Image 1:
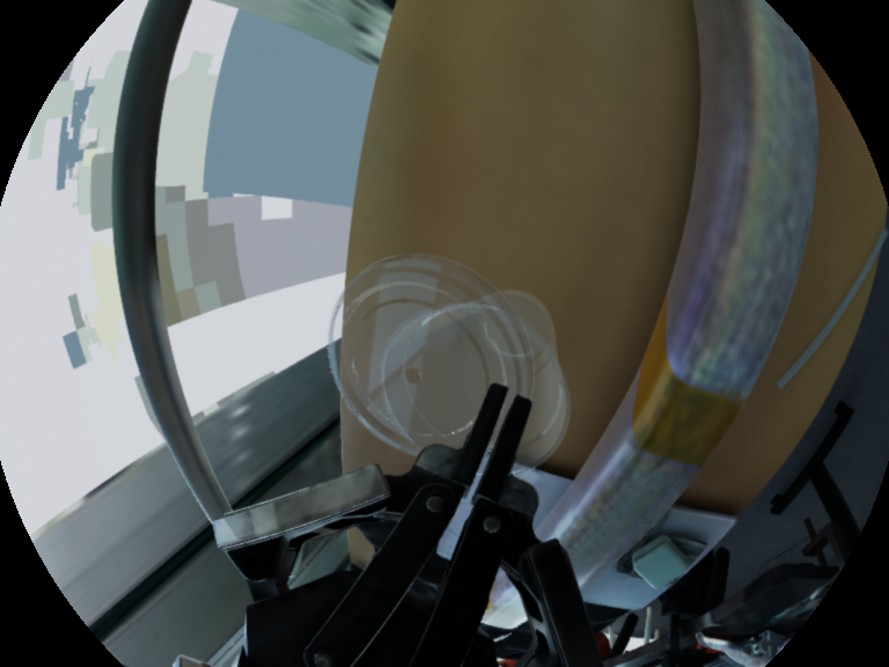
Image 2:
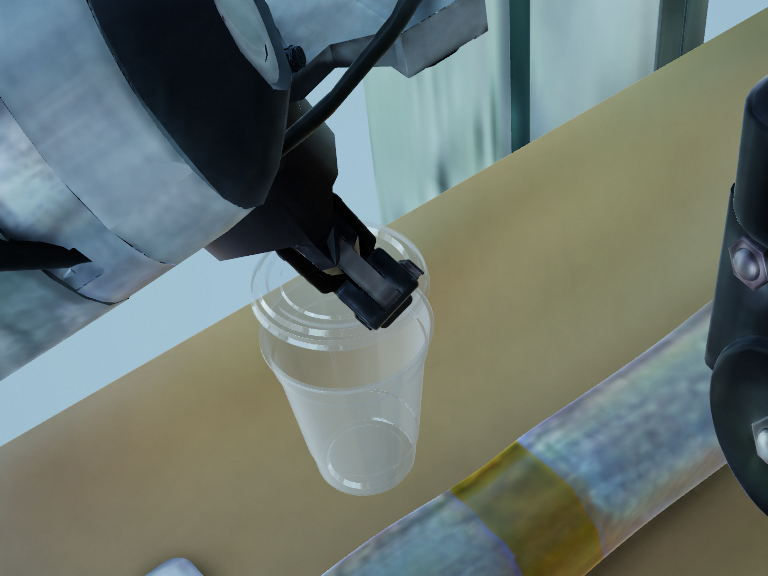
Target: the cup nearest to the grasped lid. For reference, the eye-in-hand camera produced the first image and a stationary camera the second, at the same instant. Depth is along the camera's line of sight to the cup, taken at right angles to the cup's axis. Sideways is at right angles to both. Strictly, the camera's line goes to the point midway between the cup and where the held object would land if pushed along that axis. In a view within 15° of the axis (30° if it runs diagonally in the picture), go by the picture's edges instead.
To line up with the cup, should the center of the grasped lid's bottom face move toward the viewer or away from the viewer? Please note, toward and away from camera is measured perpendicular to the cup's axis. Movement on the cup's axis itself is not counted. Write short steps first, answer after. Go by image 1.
Image 1: leading end at (420, 367), cup at (466, 404)
Image 2: leading end at (339, 285), cup at (346, 325)
Let g be the gap along the axis, d the offset away from image 1's camera, and s the offset to the right in image 1
s ≈ -25.4 mm
In image 1 it looks -2.6 mm out along the axis: 0.61 g + 0.78 d + 0.11 s = -2.6
In image 2 it looks 21.7 mm out along the axis: 0.71 g - 0.1 d - 0.7 s = 21.7
Solving: g = 5.0 mm, d = -3.7 mm
Final answer: Away
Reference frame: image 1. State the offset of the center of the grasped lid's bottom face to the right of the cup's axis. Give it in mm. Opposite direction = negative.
-25.4
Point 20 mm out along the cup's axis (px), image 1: (449, 430)
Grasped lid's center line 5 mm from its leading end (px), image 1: (415, 372)
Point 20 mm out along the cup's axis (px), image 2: (341, 297)
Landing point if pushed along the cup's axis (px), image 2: (340, 292)
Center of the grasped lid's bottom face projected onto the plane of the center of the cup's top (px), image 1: (426, 362)
